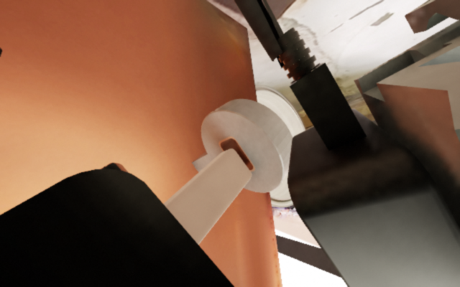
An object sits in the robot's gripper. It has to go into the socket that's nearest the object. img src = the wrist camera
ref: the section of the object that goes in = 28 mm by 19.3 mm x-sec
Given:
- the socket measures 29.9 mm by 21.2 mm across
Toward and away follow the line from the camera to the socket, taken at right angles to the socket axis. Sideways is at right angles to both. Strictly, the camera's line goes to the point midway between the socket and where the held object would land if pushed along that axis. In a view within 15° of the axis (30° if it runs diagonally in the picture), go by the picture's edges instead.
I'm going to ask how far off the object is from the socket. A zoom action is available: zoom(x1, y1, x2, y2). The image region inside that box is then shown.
zoom(160, 100, 300, 240)
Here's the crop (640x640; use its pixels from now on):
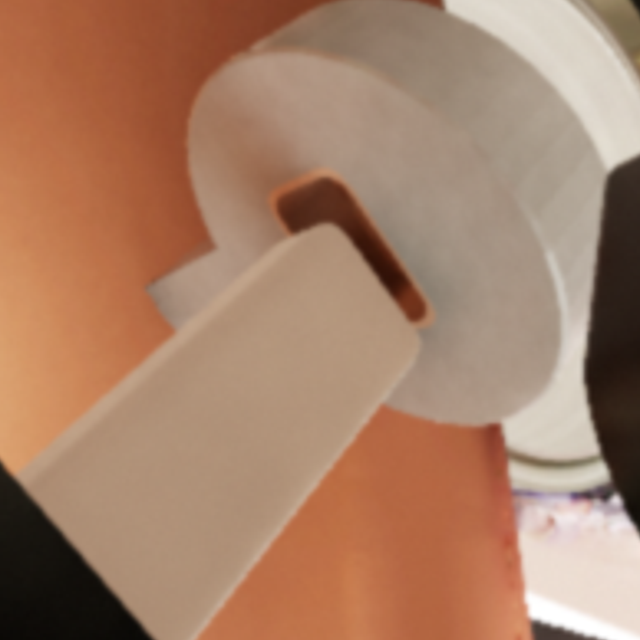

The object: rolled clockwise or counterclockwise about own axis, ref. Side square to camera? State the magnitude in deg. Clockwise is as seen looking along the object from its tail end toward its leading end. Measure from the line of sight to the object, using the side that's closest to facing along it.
Clockwise, 18 degrees

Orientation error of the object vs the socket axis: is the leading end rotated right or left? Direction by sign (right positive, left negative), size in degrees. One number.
0

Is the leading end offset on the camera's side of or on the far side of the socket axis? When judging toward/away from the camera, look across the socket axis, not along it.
Far side

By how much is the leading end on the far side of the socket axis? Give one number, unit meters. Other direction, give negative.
0.002

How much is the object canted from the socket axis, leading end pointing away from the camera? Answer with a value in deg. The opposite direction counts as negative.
1

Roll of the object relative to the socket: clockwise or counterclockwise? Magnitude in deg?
Counterclockwise, 2 degrees

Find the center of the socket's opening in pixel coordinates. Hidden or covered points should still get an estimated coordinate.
(347, 257)

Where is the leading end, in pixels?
(355, 287)

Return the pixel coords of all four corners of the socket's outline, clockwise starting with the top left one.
(267, 201), (334, 170), (436, 318), (358, 330)

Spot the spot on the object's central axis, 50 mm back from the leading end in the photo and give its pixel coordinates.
(138, 516)

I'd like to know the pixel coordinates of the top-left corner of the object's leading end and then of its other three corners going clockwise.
(285, 239), (339, 215), (431, 340), (368, 351)

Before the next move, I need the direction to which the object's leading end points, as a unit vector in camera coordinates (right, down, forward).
[0.60, -0.53, 0.60]

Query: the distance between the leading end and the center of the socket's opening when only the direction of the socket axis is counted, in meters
0.002 m

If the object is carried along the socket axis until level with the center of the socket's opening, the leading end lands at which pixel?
(362, 280)
